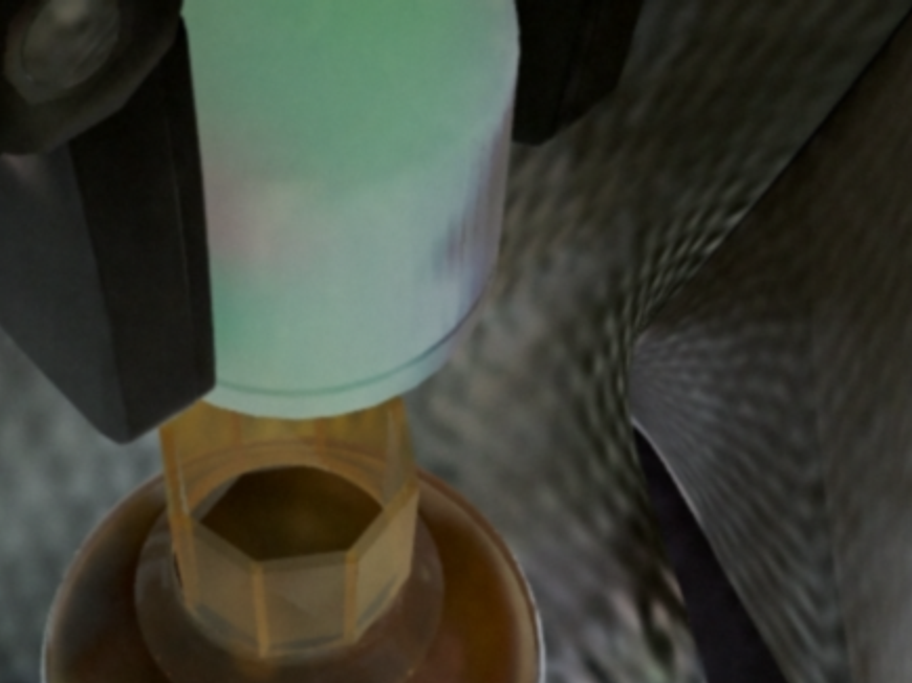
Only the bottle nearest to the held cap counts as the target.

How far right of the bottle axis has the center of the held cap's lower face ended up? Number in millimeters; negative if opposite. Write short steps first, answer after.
Bottom at [296, 244], bottle at [289, 456]
Gap along the axis ≈ 38.2 mm
Pushed straight on, it lands at [299, 482]
Its miss has a component of 9.2 px right
Scale that way ≈ 10.44 px/mm
Offset = 9.2 / 10.44 = 0.9 mm
=> 0.9
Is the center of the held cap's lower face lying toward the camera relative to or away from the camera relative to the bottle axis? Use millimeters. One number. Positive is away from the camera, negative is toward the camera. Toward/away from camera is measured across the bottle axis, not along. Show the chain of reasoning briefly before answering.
Bottom at [296, 244], bottle at [289, 456]
Gap along the axis ≈ 38.2 mm
Pushed straight on, it lands at [299, 482]
Its miss has a component of 25.8 px toward the camera
Scale that way ≈ 9.15 px/mm
Offset = 25.8 / 9.15 = 2.8 mm
=> -2.8
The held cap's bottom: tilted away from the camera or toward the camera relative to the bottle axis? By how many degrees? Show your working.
Bottom at [296, 244]
20 mm back along its center line: [279, 44]
If it were straight, that would be at [294, 54]
The difference has a component of 10.0 px away from the camera
At about 12.1 px/mm, that's 10.0 / 12.1 = 0.8 mm
Its tail end leans asin(0.8 / 20) = 2° that way, so its bottom points toward the camera
=> 2° toward
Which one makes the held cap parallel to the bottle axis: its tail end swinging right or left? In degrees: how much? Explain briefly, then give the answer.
Bottom at [296, 244]
20 mm back along its center line: [279, 44]
If it were straight, that would be at [294, 54]
The difference has a component of 14.9 px left
At about 15.99 px/mm, that's 14.9 / 15.99 = 0.9 mm
Its tail end leans asin(0.9 / 20) = 3° that way, so its bottom points right
=> 3° right
